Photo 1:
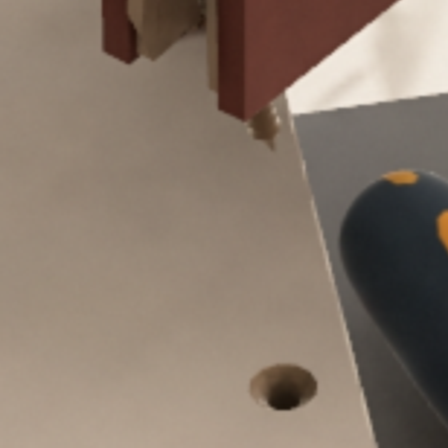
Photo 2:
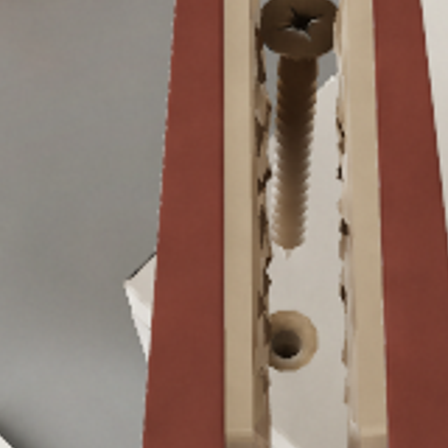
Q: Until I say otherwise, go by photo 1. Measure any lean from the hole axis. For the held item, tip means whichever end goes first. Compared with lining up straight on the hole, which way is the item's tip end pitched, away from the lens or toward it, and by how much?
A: Away from the lens, 13°
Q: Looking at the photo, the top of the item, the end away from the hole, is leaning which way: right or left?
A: left
